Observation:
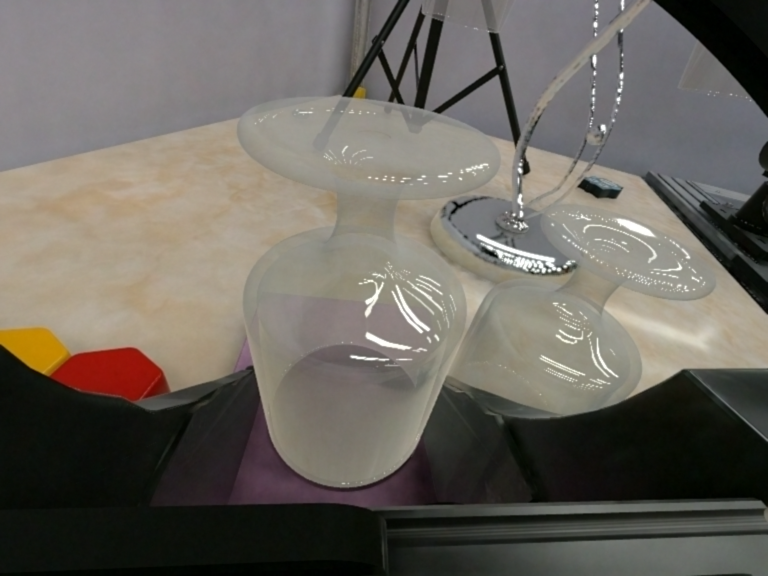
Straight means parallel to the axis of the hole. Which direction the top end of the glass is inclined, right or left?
It is inclined to the left.
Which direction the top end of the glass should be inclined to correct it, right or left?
It should be inclined to the right.
